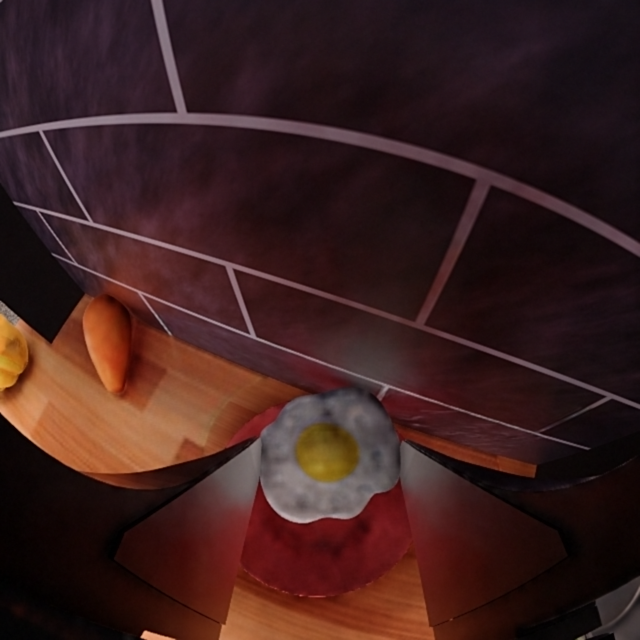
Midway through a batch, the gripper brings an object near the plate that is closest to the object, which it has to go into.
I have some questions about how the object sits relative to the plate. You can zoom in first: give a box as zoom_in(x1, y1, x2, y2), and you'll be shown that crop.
zoom_in(130, 200, 500, 570)
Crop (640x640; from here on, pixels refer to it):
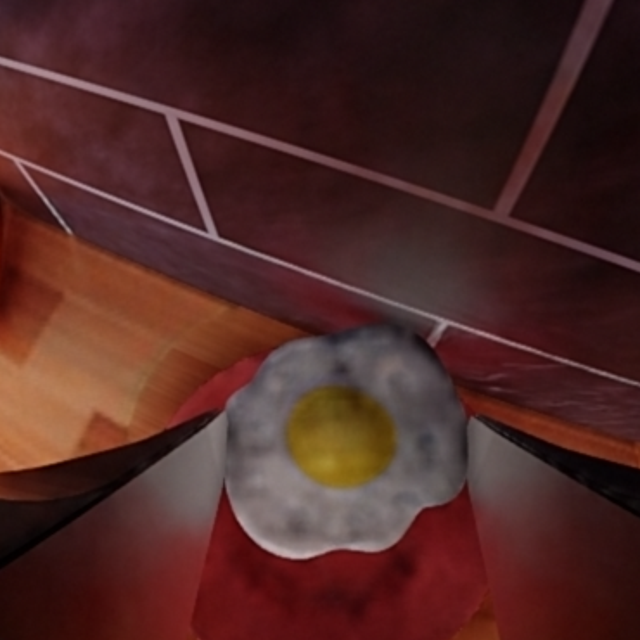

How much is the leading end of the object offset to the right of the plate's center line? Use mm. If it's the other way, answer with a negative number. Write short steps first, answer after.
Leading end at [342, 440], plate at [328, 516]
Gap along the axis ≈ 19.4 mm
Pushed straight in, it lands at [341, 449]
Its miss has a component of 12.4 px right
Scale that way ≈ 3.89 px/mm
Offset = 12.4 / 3.89 = 3.2 mm
So: +3.2

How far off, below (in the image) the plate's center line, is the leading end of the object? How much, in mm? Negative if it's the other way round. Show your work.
Leading end at [342, 440], plate at [328, 516]
Gap along the axis ≈ 19.4 mm
Pushed straight in, it lands at [341, 449]
Its miss has a component of 67.5 px toward the top of the picture
Scale that way ≈ 3.74 px/mm
Offset = 67.5 / 3.74 = 18.0 mm
So: -18.0

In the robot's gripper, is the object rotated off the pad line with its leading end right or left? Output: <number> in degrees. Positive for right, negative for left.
0

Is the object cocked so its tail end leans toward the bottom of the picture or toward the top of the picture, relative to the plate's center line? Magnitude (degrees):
1° down

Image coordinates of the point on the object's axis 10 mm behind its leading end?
[343, 434]

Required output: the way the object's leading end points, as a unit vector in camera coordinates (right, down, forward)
[0.00, 0.49, 0.87]

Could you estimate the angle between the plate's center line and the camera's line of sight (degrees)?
0

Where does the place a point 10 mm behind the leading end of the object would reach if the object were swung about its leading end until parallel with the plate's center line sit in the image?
[343, 434]
